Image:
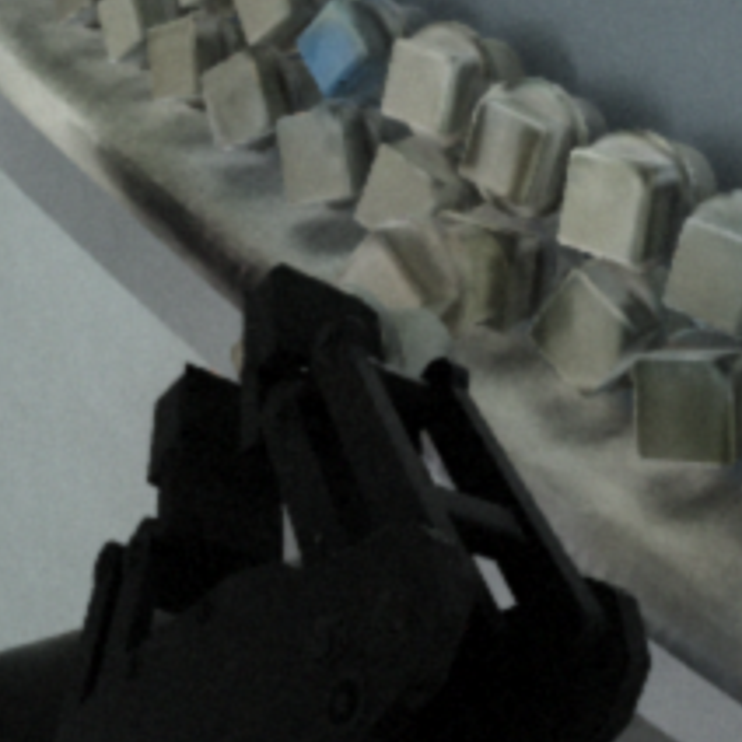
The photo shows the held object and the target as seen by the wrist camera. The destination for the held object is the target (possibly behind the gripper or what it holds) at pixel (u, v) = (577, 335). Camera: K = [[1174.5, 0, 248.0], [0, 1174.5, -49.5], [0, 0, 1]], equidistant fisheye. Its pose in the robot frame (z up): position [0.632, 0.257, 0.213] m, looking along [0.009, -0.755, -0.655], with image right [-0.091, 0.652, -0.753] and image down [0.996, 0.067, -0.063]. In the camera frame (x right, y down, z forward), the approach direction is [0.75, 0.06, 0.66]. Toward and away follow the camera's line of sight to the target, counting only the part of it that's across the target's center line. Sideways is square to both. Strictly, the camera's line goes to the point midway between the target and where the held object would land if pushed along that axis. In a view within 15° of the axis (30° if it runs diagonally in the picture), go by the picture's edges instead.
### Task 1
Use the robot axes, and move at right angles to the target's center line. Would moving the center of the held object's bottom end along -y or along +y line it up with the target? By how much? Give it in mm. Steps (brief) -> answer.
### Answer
Move toward the bottom of the picture ≈ 3.3 mm, along [0.86, 0.51, 0.00]
Move to the far side ≈ -3.4 mm, along [0.51, -0.86, 0.00]
y: 3.3 × 0.51 + -3.4 × -0.86 = 4.6 mm
Answer: +y, 4.6 mm

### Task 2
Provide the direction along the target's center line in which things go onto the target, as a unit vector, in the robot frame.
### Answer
[0.00, 0.00, -1.00]

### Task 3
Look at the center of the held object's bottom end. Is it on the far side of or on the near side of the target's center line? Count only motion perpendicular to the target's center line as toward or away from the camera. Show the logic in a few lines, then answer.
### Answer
Leading end at (417, 366), target at (577, 335)
Gap along the axis ≈ 40.4 mm
Pushed straight on, it lands at (558, 323)
Its miss has a component of 15.2 px to the far side
Scale that way ≈ 4.41 px/mm
Offset = 15.2 / 4.41 = 3.4 mm
Answer: far side

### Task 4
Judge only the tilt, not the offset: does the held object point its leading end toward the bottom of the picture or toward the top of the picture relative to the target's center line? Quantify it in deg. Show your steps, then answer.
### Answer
Leading end at (417, 366)
10 mm back along its center line: (371, 369)
If it were straight, that would be at (375, 378)
The difference has a component of 10.0 px toward the top of the picture
At about 6.32 px/mm, that's 10.0 / 6.32 = 1.6 mm
Its back end leans asin(1.6 / 10) = 9° that way, so its leading end points toward the bottom of the picture
Answer: down, 9°

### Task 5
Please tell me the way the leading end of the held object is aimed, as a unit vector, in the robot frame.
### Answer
[0.12, 0.11, -0.99]

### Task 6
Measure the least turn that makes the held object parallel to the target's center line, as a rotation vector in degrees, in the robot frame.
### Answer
[-7, 7, 0]

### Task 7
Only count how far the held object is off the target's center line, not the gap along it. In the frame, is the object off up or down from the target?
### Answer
up

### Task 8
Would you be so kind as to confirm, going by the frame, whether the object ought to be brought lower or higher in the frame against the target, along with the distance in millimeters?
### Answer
Lower, 3.3 mm
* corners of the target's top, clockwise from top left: (572, 266), (638, 335), (582, 402), (521, 334)
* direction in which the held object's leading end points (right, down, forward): [0.81, 0.19, 0.56]
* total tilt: 9°
